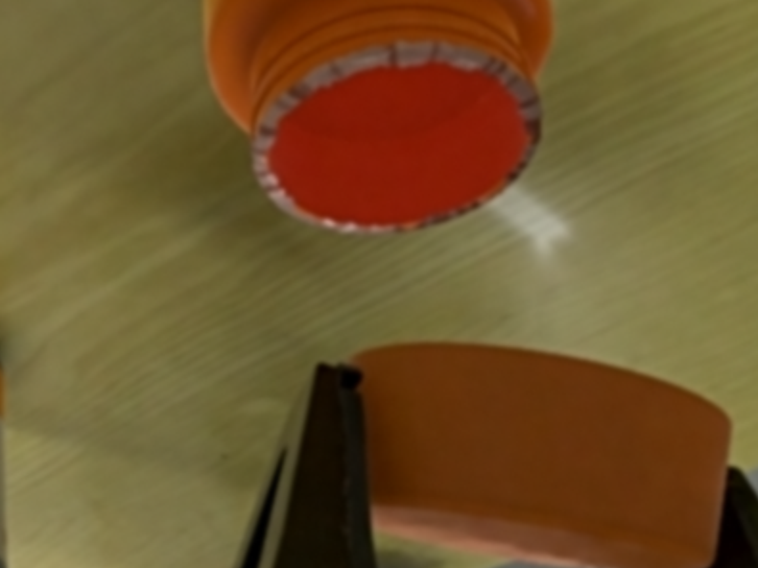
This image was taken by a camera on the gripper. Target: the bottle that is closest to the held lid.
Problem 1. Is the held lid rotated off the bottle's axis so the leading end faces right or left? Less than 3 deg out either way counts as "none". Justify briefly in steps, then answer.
Leading end at [538, 401]
10 mm back along its center line: [526, 477]
If it were straight, that would be at [554, 472]
The difference has a component of 28.9 px left
At about 7.94 px/mm, that's 28.9 / 7.94 = 3.6 mm
Its rear end leans asin(3.6 / 10) = 21° that way, so its leading end points right
Answer: Right

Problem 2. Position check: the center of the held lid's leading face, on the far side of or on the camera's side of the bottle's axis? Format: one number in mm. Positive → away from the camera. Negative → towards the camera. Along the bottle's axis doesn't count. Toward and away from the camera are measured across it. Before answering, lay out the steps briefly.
Leading end at [538, 401], bottle at [401, 150]
Gap along the axis ≈ 36.3 mm
Pushed straight on, it lands at [486, 178]
Its miss has a component of 45.5 px away from the camera
Scale that way ≈ 4.32 px/mm
Offset = 45.5 / 4.32 = 10.5 mm
Answer: 10.5

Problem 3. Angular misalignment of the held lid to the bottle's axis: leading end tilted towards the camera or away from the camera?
Towards

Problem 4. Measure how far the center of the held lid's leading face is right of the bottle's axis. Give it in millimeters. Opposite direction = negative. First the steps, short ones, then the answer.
Leading end at [538, 401], bottle at [401, 150]
Gap along the axis ≈ 36.3 mm
Pushed straight on, it lands at [486, 178]
Its miss has a component of 77.3 px right
Scale that way ≈ 7.13 px/mm
Offset = 77.3 / 7.13 = 10.8 mm
Answer: 10.8
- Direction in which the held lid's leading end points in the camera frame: [0.15, -0.96, 0.26]
